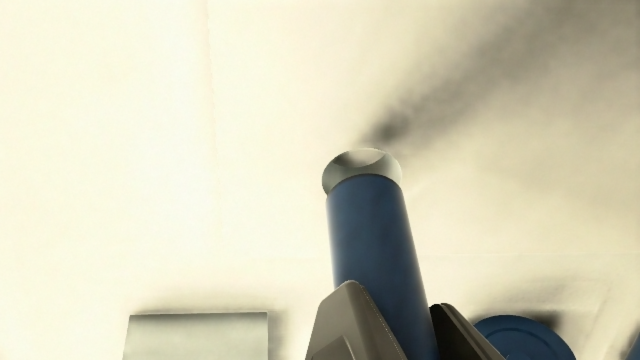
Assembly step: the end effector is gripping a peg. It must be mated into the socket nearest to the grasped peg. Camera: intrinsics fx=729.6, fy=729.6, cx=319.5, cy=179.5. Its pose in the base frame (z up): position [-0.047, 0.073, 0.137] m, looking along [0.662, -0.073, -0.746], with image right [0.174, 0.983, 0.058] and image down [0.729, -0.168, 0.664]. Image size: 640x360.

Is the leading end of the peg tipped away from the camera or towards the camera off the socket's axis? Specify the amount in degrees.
0°

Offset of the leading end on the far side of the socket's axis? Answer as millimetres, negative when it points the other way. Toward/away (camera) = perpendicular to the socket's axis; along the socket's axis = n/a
-4.1

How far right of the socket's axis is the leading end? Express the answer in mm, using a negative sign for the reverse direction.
-0.2

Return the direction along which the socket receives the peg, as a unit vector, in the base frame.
[0.00, 0.00, -1.00]

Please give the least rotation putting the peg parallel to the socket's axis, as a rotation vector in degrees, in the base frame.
[0, 0, 0]

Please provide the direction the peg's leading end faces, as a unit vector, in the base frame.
[0.01, -0.01, -1.00]
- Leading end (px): x=364, y=201
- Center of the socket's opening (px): x=361, y=179
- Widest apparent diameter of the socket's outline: 80 px
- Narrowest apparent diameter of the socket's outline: 59 px
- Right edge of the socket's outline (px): x=401, y=173
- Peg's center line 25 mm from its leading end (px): x=380, y=298
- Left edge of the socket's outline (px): x=322, y=185
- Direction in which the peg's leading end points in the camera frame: [-0.06, -0.66, 0.75]
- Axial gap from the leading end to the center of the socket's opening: 11.3 mm
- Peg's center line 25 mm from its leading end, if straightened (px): x=379, y=299
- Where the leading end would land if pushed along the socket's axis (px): x=358, y=165
